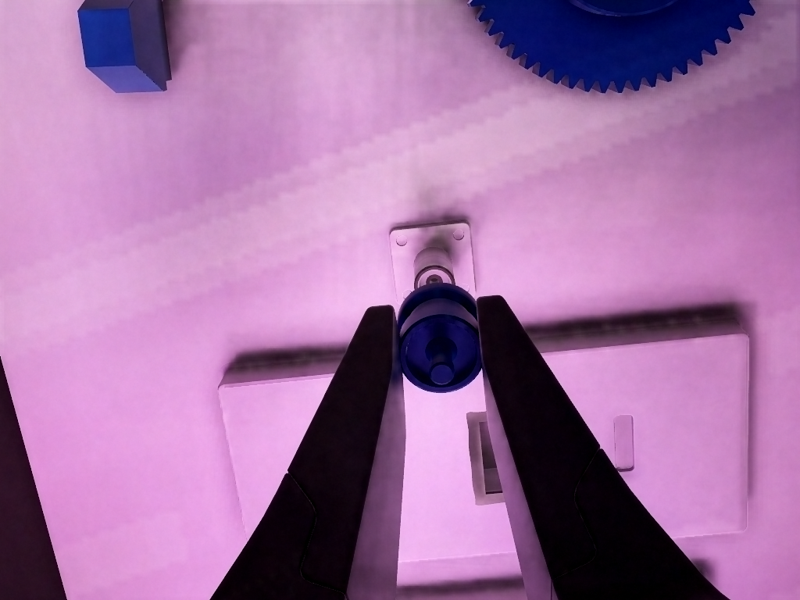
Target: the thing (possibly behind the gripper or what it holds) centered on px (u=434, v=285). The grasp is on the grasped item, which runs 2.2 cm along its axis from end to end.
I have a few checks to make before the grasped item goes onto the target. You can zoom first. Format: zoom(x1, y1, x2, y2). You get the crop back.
zoom(330, 210, 560, 440)
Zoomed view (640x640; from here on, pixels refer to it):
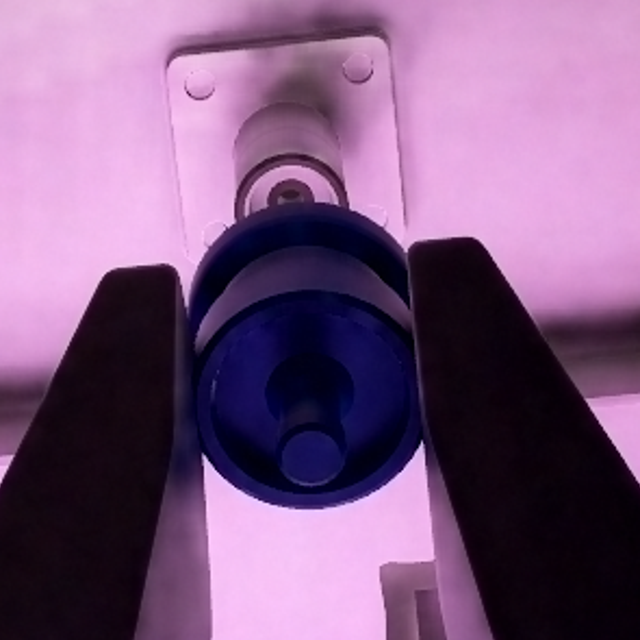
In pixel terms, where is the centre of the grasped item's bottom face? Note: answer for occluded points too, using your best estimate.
(305,307)
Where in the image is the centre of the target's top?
(291,211)
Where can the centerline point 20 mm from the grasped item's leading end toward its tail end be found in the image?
(311,440)
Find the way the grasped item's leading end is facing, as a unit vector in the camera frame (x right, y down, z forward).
[0.02, -0.34, 0.94]
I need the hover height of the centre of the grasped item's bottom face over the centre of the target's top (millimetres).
27 mm
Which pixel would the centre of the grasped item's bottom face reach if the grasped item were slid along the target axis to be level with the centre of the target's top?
(294,183)
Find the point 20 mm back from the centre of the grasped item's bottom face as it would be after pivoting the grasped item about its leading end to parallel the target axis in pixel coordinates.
(316,432)
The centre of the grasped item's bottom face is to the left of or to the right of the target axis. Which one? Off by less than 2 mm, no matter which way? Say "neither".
neither
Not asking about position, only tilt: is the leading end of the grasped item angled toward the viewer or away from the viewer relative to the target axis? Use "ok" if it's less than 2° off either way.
ok
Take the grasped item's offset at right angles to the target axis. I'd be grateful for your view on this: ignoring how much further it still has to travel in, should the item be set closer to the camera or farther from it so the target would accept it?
farther
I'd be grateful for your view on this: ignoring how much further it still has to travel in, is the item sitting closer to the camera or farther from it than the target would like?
closer
